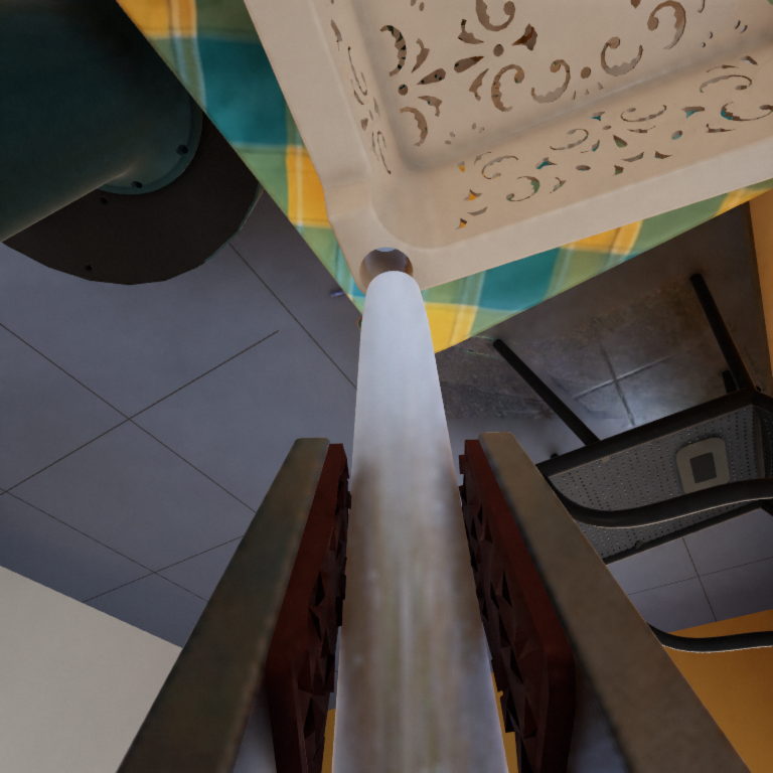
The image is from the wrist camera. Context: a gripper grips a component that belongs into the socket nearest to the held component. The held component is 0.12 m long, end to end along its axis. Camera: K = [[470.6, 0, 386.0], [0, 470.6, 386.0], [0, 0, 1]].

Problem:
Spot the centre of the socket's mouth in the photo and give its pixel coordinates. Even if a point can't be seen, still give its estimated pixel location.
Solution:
[386, 272]
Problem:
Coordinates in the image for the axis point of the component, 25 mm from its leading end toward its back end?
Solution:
[395, 344]
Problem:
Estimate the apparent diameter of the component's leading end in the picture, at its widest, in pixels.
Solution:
55 px
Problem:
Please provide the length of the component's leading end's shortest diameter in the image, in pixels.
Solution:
49 px
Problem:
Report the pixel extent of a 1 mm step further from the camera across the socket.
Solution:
3.0
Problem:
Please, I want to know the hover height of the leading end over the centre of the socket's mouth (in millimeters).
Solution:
15 mm
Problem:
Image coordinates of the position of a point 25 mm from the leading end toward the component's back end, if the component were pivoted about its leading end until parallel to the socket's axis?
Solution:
[395, 346]
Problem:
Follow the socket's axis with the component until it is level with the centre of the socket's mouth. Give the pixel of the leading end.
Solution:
[392, 272]
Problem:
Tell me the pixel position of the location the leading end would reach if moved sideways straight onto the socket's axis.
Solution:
[386, 296]
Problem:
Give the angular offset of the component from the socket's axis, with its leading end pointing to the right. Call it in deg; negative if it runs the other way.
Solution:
0
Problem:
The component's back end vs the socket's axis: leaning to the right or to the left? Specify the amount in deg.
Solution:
0°
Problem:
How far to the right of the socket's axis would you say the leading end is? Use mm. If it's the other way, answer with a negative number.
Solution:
2
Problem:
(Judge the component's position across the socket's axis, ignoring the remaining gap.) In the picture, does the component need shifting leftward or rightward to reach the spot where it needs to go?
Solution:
It needs shifting leftward.
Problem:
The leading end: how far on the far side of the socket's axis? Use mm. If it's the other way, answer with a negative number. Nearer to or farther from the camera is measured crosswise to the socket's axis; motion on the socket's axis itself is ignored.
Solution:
0
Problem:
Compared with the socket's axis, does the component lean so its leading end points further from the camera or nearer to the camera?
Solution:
Further
